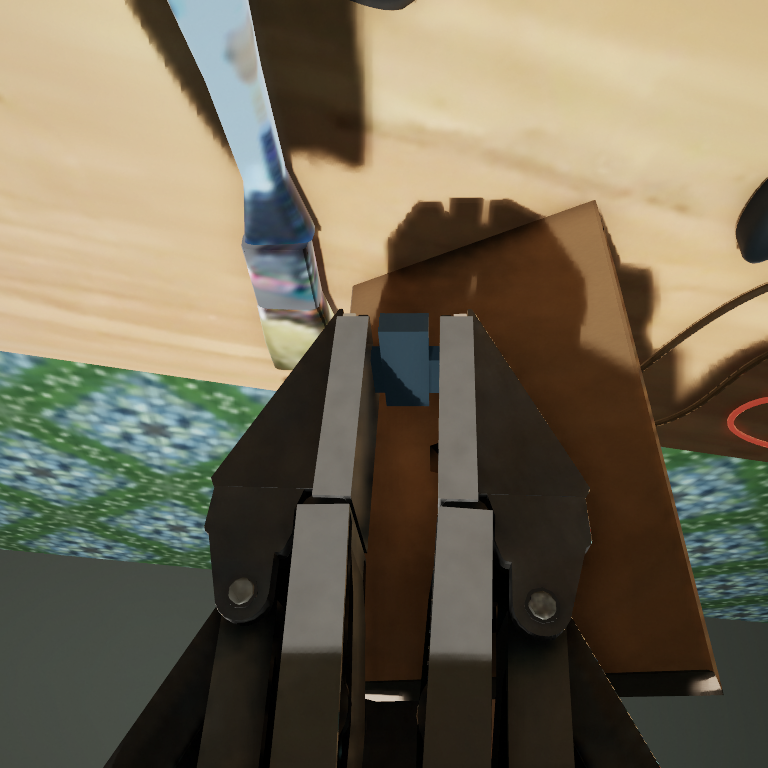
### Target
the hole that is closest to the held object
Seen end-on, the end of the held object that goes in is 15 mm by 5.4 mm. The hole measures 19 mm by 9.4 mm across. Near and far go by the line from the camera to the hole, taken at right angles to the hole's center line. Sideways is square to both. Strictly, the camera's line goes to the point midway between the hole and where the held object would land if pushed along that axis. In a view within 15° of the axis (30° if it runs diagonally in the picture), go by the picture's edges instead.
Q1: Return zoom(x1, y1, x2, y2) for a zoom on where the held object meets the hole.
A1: zoom(240, 230, 520, 510)
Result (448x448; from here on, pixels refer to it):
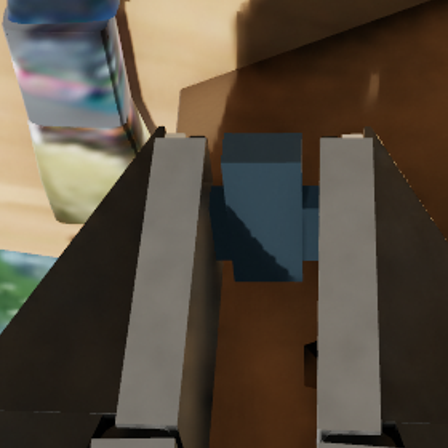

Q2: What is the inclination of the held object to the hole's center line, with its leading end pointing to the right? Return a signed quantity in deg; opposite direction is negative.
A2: -21

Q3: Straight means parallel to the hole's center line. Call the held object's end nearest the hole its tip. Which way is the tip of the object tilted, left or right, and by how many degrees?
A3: Left, 21 degrees

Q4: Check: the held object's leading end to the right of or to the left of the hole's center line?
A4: left

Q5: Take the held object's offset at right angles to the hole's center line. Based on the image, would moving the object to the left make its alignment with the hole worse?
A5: Yes

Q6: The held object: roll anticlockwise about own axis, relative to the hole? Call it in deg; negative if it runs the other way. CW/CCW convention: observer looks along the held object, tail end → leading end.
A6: 0

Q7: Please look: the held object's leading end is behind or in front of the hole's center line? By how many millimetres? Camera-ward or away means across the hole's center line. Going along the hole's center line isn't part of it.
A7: 1.3 mm behind

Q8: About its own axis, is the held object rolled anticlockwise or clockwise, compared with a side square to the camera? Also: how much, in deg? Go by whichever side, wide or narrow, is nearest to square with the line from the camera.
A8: 4° clockwise
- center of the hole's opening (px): (360, 357)
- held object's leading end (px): (269, 266)
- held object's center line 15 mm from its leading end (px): (264, 194)
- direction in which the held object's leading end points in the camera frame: [0.07, 0.59, 0.80]
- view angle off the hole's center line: 34°
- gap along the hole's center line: 28.3 mm
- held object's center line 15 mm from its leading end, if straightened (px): (214, 204)
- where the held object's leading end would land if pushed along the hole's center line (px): (349, 357)
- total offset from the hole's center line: 1.8 mm
